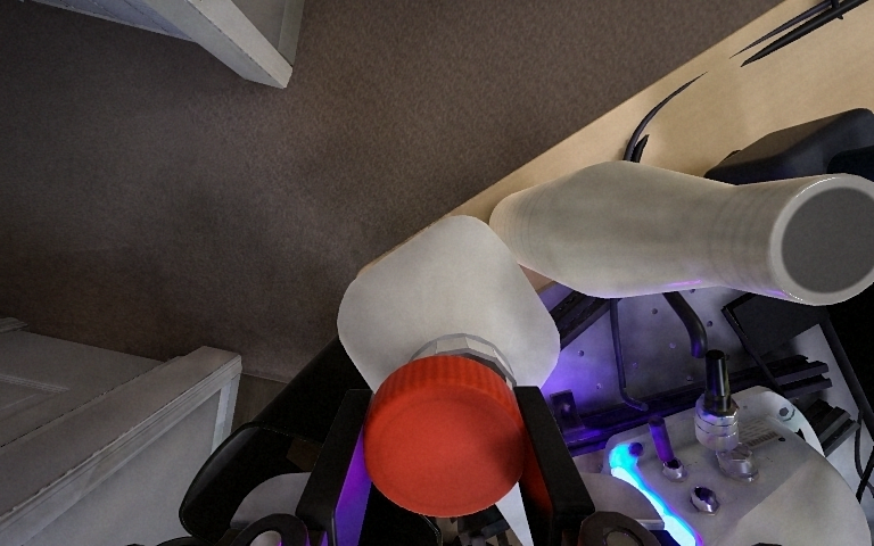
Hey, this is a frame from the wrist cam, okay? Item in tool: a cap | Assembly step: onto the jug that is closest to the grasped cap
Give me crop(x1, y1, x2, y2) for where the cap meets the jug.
crop(360, 240, 600, 480)
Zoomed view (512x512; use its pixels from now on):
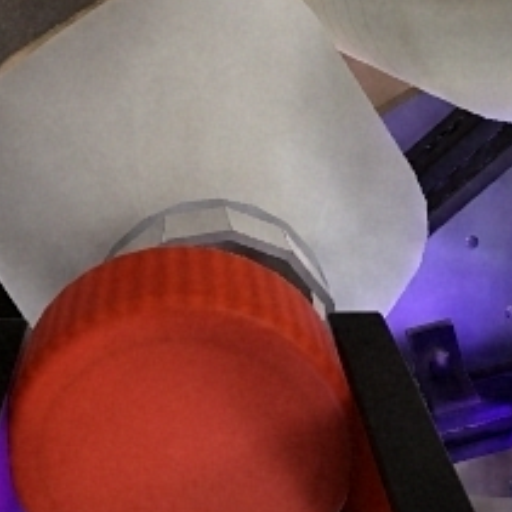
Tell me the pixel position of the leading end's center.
x=180, y=380
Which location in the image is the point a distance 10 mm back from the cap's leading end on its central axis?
x=180, y=440
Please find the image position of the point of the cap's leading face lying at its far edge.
x=194, y=504
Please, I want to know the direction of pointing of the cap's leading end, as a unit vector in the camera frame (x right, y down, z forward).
[0.01, -0.27, 0.96]
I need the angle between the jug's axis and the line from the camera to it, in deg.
30°
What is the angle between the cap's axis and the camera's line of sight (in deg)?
39°
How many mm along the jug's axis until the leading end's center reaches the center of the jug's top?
5.8 mm
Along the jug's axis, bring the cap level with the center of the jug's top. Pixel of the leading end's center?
x=178, y=355
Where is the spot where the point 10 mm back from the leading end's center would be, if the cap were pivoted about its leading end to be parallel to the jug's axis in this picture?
x=182, y=430
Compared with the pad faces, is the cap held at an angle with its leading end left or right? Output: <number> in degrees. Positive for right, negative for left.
0
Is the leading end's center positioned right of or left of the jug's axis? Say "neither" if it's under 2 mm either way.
left
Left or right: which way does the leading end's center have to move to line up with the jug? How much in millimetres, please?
right, 5.2 mm
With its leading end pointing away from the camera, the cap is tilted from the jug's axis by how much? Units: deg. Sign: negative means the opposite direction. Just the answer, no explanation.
-8
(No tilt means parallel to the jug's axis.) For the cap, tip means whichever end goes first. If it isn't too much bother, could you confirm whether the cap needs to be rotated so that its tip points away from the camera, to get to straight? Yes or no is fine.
Yes
